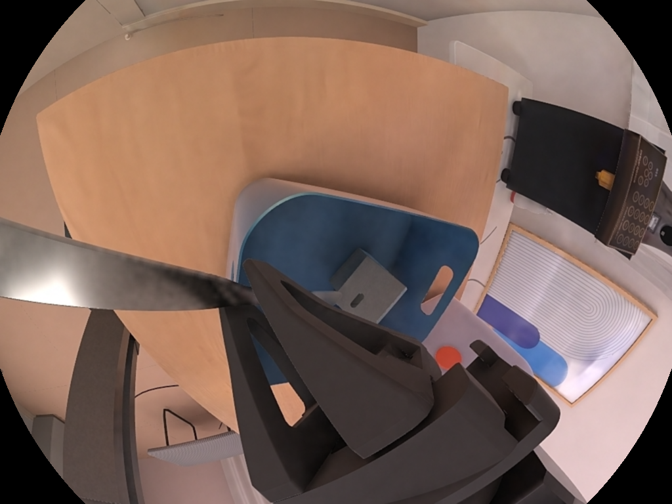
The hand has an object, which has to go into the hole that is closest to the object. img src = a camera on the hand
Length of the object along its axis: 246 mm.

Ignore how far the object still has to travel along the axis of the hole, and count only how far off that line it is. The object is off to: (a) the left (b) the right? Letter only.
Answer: a

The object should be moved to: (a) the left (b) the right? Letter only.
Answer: b

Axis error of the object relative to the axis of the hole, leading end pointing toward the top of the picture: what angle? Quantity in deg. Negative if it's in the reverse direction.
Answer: 1

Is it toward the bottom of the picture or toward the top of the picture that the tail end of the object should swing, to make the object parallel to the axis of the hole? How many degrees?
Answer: Up, 1°

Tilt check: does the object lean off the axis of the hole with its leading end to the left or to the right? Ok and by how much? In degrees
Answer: Right, 1°

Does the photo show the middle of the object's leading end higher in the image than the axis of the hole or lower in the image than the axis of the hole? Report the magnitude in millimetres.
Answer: Higher, 0.7 mm

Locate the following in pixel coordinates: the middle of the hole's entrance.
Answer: [357, 300]

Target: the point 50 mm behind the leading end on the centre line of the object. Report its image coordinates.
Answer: [312, 298]

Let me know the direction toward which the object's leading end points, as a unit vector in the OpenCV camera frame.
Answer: [0.32, 0.19, 0.93]

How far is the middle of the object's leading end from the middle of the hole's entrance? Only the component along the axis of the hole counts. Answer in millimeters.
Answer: Can't tell exactly from nearly end-on: probably 30 to 54 mm. A side view would help.

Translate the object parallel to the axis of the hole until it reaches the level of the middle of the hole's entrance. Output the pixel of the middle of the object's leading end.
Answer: [348, 299]

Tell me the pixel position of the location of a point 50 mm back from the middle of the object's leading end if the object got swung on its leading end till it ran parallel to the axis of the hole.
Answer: [313, 297]
